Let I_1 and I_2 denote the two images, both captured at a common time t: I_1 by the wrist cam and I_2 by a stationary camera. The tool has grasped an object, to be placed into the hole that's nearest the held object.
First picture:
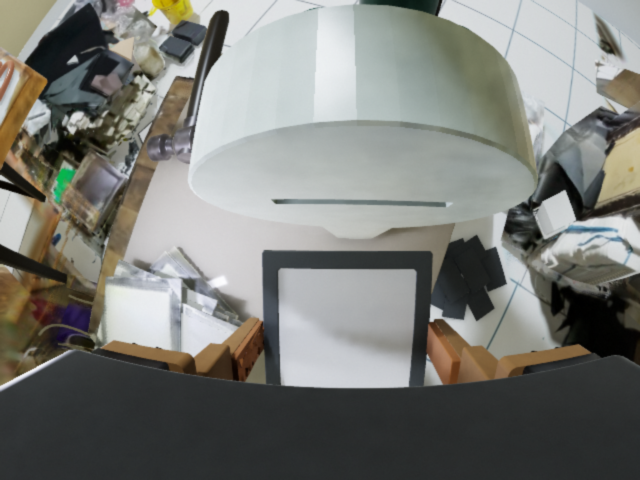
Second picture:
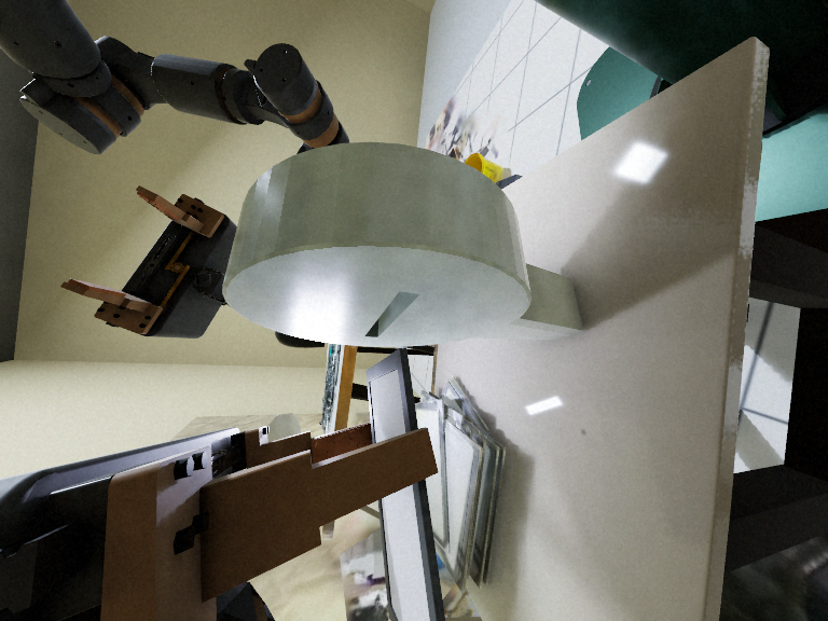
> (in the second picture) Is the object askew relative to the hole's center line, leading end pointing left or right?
Left

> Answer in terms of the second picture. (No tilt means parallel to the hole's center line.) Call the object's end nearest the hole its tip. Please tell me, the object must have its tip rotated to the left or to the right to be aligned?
To the right.

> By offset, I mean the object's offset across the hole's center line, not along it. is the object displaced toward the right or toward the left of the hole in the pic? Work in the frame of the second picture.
toward the left

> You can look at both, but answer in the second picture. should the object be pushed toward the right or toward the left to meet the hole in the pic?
toward the right

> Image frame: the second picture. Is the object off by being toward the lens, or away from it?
Away from the lens, 5.5 mm.

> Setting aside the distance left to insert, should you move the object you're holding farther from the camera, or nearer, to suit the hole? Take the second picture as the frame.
Nearer

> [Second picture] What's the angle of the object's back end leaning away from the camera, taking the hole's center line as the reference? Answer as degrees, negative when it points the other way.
1
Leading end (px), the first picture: (347, 250)
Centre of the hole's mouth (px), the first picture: (362, 202)
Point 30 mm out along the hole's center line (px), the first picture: (361, 278)
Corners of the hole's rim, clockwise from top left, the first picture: (270, 199), (453, 202), (447, 207), (275, 204)
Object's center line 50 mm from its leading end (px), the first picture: (345, 371)
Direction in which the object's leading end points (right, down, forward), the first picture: [0.00, -1.00, -0.02]
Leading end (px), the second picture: (381, 361)
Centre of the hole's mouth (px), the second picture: (385, 320)
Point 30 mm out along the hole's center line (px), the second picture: (384, 383)
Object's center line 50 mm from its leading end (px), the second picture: (394, 477)
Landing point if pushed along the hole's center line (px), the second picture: (382, 323)
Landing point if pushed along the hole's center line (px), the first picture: (348, 202)
